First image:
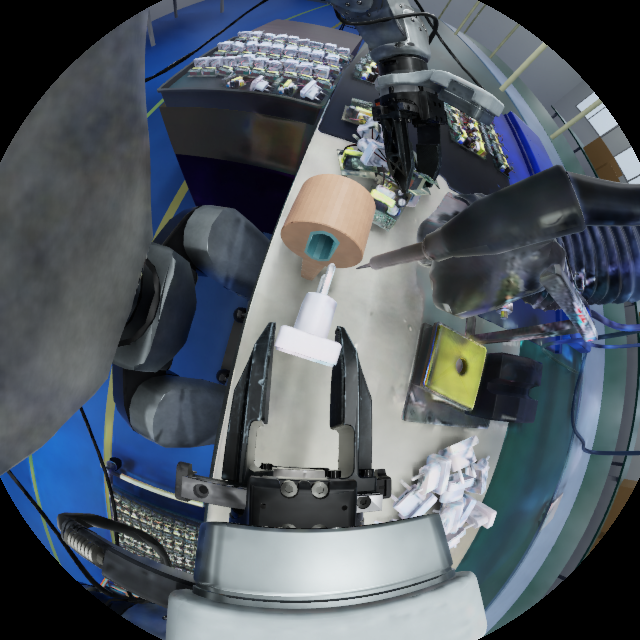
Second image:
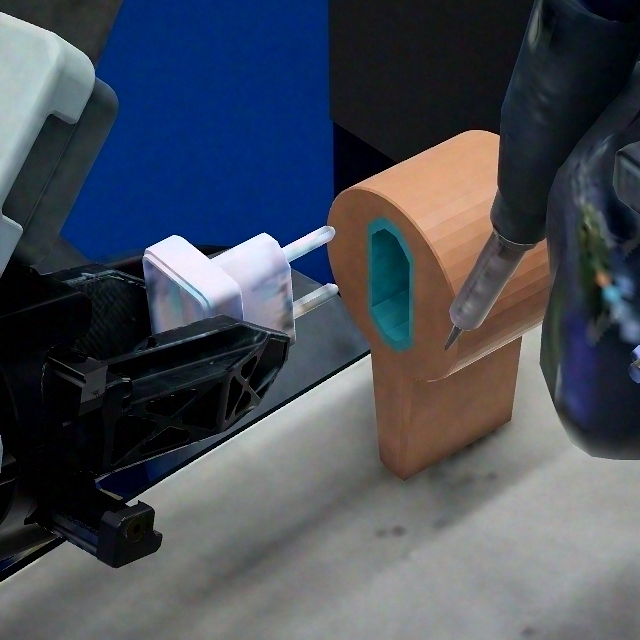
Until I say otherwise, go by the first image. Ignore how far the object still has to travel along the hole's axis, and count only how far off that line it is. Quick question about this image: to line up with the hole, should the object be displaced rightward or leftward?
It should be displaced leftward.

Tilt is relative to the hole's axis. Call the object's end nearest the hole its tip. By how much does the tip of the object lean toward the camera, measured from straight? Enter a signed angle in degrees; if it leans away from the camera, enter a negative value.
1.7°

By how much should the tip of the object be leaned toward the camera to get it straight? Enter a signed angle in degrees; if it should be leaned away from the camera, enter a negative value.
-1.7°

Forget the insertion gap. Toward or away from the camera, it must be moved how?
Away from the camera

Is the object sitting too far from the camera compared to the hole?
No
